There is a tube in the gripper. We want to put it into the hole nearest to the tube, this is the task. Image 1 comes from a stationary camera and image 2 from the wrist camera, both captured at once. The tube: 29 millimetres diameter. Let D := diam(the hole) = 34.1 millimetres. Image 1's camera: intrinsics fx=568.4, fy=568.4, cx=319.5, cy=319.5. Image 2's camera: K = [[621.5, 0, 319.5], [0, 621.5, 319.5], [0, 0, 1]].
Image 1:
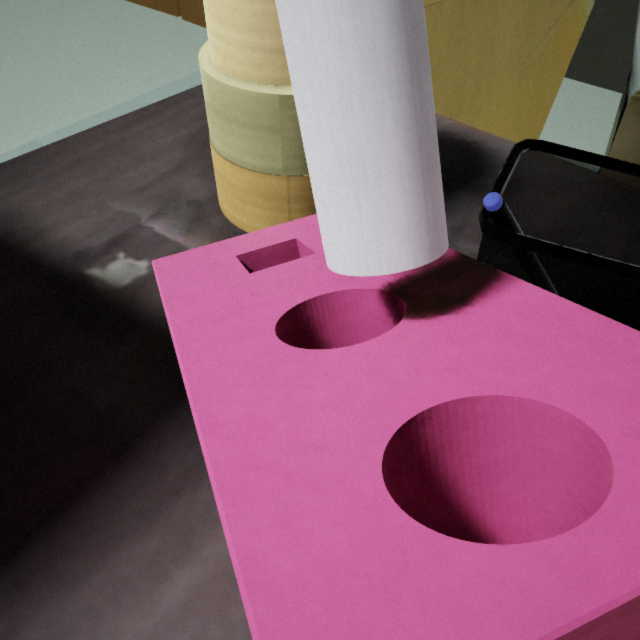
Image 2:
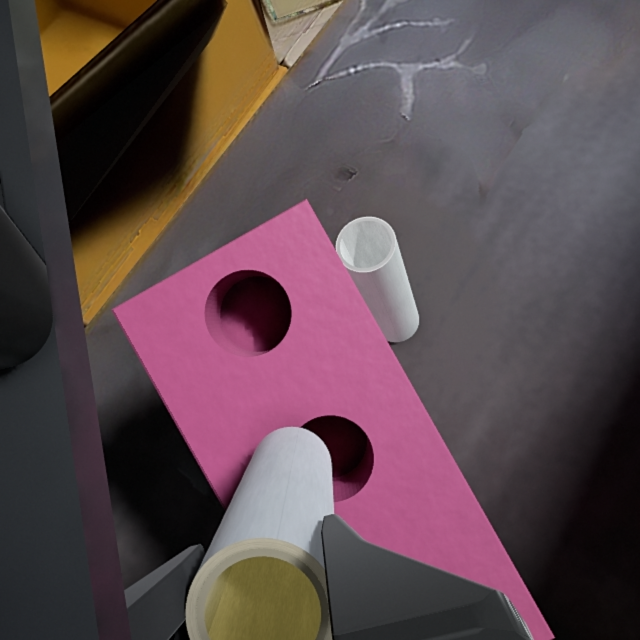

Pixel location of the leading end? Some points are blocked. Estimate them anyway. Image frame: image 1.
[386, 253]

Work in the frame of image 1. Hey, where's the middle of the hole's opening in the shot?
[339, 316]

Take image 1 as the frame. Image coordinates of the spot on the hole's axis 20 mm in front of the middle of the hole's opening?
[325, 242]

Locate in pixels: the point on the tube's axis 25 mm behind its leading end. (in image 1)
[370, 146]

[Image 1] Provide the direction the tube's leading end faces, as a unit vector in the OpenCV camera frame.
[0.19, 0.90, 0.40]

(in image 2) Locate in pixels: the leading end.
[291, 466]

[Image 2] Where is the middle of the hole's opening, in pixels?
[330, 458]

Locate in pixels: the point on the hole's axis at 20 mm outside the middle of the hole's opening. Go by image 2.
[331, 471]

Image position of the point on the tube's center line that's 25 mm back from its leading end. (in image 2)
[287, 485]

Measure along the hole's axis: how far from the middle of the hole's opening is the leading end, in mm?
15.7 mm

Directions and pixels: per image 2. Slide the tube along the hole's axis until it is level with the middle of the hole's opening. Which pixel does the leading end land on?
[293, 456]

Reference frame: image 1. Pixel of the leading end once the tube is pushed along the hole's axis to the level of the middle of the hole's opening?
[395, 311]

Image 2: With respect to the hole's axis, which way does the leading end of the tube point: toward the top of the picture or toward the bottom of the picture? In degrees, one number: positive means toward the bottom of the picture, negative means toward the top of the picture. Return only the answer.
-1

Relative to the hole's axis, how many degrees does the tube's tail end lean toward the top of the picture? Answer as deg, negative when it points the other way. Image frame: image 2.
-1
